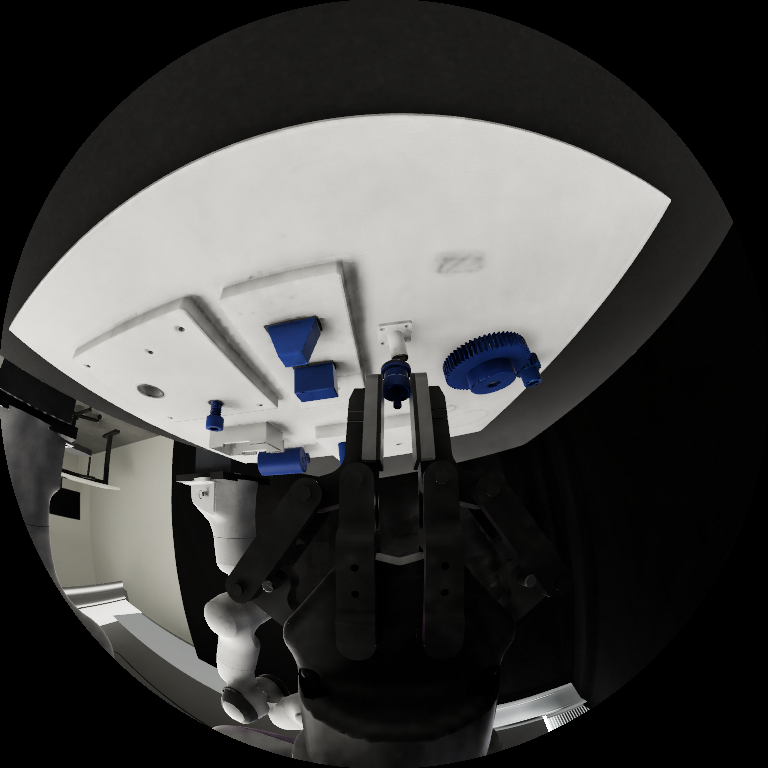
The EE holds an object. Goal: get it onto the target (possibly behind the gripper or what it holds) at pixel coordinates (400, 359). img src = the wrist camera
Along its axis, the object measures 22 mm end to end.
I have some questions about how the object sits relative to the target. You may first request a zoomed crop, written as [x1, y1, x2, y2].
[340, 330, 450, 440]
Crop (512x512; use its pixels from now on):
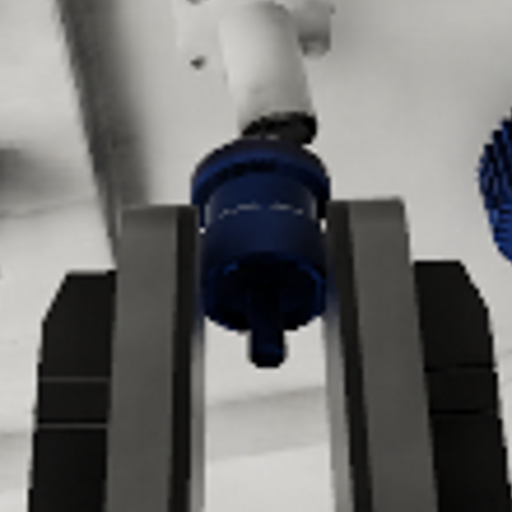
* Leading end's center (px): (259, 181)
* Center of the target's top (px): (280, 138)
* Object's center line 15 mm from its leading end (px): (265, 299)
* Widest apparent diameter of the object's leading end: 140 px
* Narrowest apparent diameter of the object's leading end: 93 px
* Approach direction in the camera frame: [-0.15, -0.89, 0.43]
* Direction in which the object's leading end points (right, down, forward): [-0.01, -0.78, 0.62]
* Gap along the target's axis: 4.5 mm
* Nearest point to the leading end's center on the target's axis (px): (287, 175)
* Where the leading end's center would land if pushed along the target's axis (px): (252, 145)

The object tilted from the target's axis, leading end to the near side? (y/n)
No

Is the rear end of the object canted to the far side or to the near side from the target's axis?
Near side
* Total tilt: 15°
